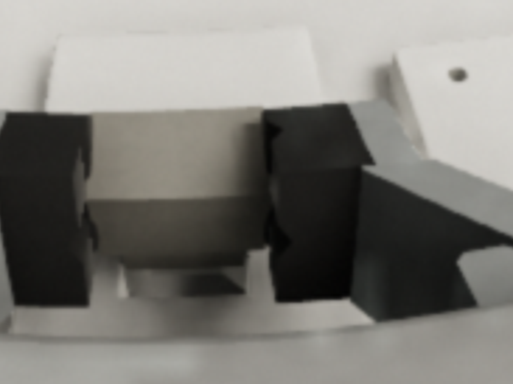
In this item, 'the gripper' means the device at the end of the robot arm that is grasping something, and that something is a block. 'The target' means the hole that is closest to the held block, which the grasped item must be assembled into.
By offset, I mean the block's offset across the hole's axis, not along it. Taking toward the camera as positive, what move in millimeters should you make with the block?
1.5 mm

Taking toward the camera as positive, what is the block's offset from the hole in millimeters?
-1.5 mm

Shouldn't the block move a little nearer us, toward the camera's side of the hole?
Yes

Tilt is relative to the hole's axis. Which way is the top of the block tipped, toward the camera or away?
toward

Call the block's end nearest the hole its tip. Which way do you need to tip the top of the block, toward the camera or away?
away

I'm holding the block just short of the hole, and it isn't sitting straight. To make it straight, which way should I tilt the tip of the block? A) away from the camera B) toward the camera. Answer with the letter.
B
